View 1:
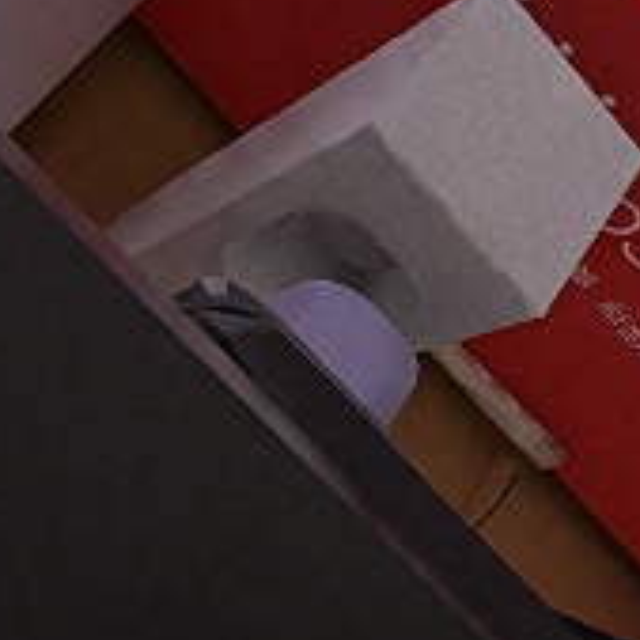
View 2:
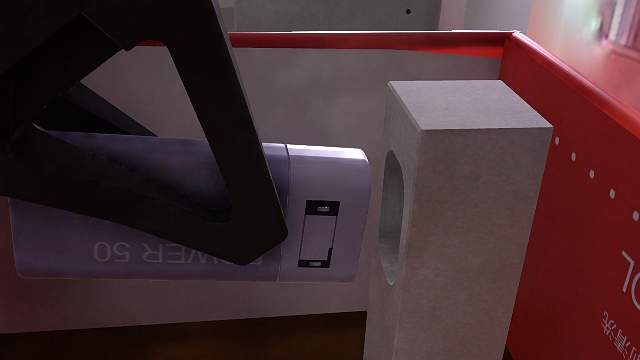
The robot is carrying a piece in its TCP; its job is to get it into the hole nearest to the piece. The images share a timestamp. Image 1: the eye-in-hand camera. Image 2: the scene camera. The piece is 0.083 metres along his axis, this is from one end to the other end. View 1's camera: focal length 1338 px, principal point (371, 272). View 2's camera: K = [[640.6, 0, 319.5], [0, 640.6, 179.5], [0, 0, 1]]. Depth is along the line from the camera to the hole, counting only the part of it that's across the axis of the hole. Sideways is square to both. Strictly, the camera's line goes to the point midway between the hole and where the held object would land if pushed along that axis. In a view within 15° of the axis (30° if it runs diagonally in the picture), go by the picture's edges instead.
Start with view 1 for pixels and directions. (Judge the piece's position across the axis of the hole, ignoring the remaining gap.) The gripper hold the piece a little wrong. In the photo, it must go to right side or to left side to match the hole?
Left side

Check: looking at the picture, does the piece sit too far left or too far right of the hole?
Too far right

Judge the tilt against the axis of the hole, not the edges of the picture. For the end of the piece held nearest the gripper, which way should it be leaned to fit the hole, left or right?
left

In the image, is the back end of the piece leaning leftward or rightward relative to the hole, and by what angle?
Rightward, 2°

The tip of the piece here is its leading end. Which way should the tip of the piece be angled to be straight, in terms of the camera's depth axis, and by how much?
Toward the camera, 5°

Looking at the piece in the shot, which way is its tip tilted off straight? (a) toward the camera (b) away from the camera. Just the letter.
b
